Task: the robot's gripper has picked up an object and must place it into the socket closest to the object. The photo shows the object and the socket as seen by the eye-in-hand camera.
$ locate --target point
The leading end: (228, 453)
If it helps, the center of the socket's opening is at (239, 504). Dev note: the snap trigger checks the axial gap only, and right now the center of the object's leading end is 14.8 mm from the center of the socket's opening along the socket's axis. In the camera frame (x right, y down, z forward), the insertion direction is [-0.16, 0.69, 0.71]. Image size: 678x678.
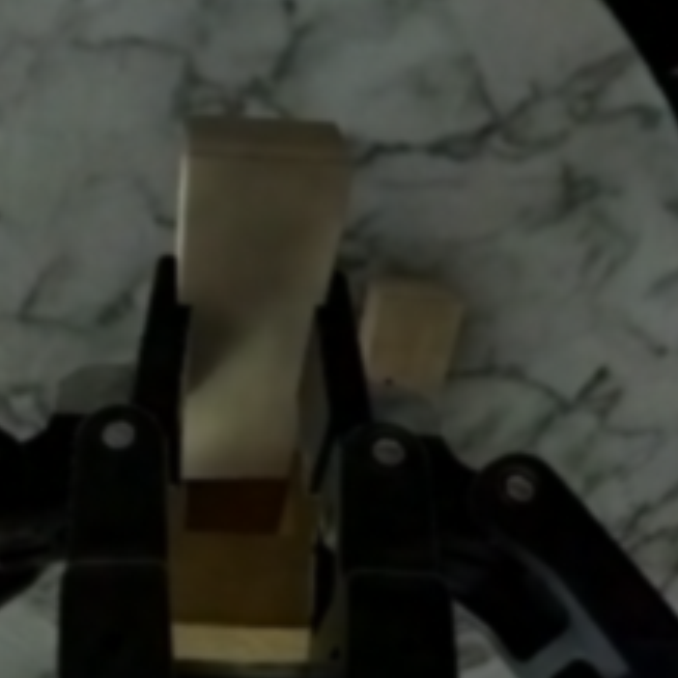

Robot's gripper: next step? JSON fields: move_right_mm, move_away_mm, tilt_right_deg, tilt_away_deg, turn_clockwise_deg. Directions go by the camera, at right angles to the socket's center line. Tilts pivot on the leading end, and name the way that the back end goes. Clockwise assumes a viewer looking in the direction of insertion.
{"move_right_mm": 4.0, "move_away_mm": -3.8, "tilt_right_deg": 1, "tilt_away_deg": -3, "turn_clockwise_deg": 6}

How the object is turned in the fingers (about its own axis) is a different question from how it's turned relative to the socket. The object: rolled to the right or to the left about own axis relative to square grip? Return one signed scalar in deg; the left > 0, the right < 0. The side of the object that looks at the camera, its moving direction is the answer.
-6

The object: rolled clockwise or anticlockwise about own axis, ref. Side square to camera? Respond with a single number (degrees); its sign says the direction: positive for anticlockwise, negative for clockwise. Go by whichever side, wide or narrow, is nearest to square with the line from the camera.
+10
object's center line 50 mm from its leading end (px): (250, 270)
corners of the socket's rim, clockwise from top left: (185, 474), (291, 479), (294, 535), (182, 530)
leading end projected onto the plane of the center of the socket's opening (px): (224, 489)
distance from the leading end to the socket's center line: 5.5 mm
